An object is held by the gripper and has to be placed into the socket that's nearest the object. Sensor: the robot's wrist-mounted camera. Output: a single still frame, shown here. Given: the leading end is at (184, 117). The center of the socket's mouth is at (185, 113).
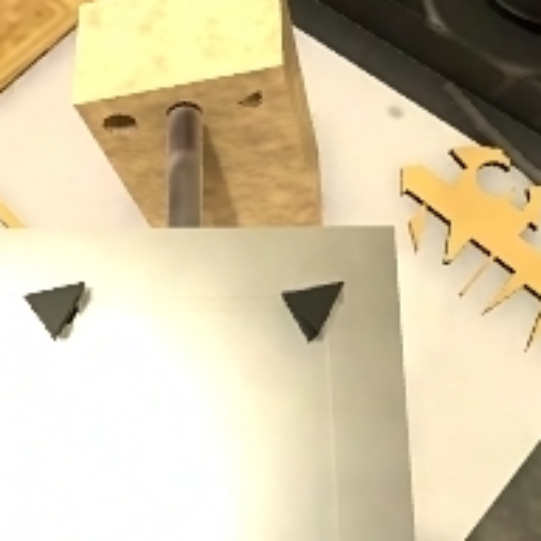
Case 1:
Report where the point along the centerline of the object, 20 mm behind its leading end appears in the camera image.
(184, 181)

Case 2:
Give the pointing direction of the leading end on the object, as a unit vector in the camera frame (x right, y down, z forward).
[0.04, -0.86, 0.51]

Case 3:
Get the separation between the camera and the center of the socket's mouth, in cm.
20.3 cm

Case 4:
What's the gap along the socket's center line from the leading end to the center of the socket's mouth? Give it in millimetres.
2.7 mm

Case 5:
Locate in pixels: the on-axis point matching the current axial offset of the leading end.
(185, 122)

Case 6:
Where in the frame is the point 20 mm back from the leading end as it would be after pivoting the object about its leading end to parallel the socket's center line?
(183, 188)

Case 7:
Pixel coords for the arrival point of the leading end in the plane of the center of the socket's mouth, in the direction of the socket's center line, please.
(184, 108)

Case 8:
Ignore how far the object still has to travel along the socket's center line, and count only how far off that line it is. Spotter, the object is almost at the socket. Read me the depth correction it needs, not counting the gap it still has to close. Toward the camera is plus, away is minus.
-1.9 mm

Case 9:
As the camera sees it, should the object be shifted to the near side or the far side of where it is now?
the far side

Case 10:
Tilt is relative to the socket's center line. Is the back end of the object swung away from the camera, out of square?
No

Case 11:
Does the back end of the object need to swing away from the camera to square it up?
Yes
